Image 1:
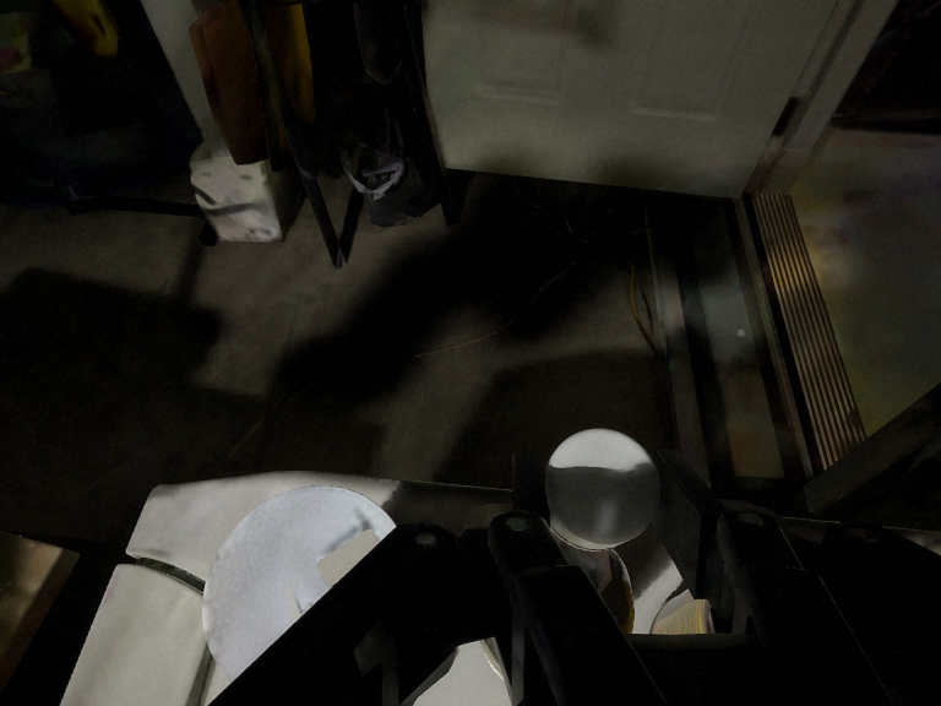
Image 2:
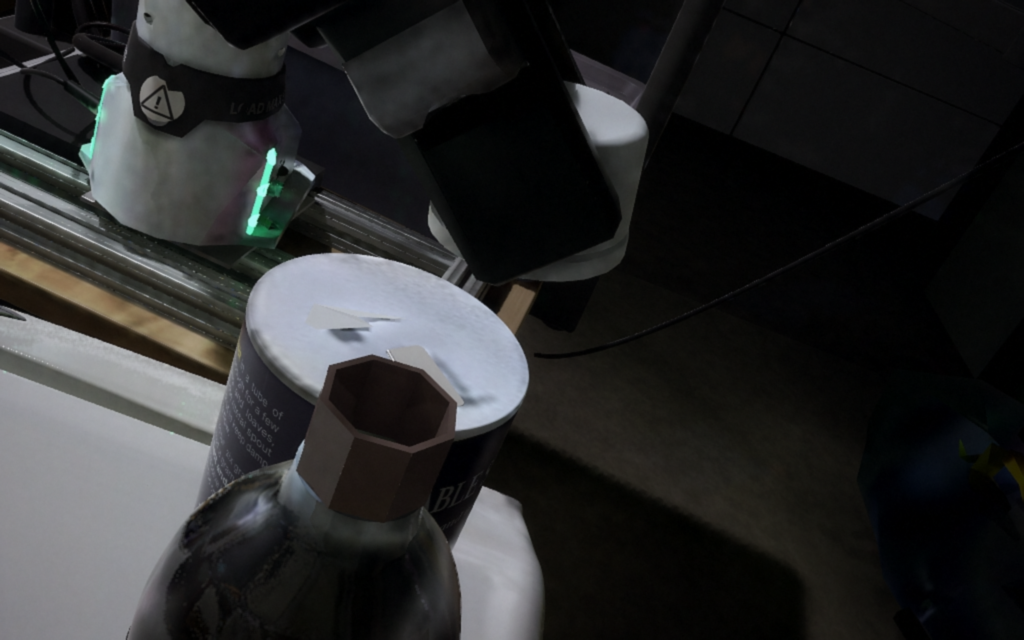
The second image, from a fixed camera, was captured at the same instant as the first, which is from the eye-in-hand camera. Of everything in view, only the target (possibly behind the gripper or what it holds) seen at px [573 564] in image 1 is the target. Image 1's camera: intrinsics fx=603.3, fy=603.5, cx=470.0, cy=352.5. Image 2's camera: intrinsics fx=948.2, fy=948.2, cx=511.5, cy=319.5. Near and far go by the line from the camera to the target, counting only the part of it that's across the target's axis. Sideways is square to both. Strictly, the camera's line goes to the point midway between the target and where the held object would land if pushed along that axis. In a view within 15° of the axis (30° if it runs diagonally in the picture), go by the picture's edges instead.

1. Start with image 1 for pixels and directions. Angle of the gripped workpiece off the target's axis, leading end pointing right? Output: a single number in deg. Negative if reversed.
-6

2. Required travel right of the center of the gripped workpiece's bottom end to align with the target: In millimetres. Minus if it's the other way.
4.8

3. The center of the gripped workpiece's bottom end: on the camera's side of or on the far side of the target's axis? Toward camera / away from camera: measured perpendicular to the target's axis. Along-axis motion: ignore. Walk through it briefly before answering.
Image 1: leading end at (591, 494), target at (573, 564)
Image 2: leading end at (526, 232), target at (391, 400)
Let g be the gap along the axis, d the offset away from image 1's camera, and s the offset to the right in image 1
s ≈ -4.8 mm
In image 1 it looks 19.0 mm out along the axis: 0.27 g + 0.96 d + 0.04 s = 19.0
In image 2 it looks 31.5 mm out along the axis: 0.8 g - 0.26 d - 0.54 s = 31.5
Solving: g = 39.1 mm, d = 9.0 mm
=> Far side

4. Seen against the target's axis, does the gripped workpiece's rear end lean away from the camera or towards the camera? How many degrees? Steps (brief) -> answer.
If it were straight, the gripped workpiece would be seen about 22° from end-on
It's seen about 13° from end-on
Its rear end leans 22 - 13 = 9° towards the camera, so its leading end points away from the camera
=> 9 deg towards

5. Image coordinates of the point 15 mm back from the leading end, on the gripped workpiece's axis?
(601, 487)

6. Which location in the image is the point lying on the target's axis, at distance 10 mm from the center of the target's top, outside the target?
(578, 556)

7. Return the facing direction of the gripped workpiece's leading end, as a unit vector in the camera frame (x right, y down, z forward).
[0.01, 0.35, 0.94]

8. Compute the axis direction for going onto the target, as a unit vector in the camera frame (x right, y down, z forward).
[0.01, 0.53, 0.84]

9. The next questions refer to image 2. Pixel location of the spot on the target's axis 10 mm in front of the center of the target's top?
(408, 355)

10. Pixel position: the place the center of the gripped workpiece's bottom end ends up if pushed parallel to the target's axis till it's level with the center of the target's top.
(447, 419)

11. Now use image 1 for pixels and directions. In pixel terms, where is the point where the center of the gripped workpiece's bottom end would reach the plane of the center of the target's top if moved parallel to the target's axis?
(573, 533)
